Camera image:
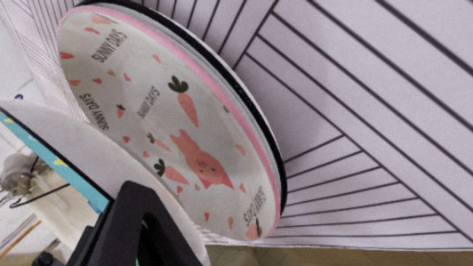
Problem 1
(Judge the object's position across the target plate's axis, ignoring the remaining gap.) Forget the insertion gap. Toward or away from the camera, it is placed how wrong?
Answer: Too far away from the camera
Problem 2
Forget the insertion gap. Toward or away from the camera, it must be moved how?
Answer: Toward the camera
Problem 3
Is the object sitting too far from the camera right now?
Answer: Yes
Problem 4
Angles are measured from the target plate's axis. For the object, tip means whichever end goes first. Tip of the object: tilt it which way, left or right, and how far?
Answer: 3° to the right
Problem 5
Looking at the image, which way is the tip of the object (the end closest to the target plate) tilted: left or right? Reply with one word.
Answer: left
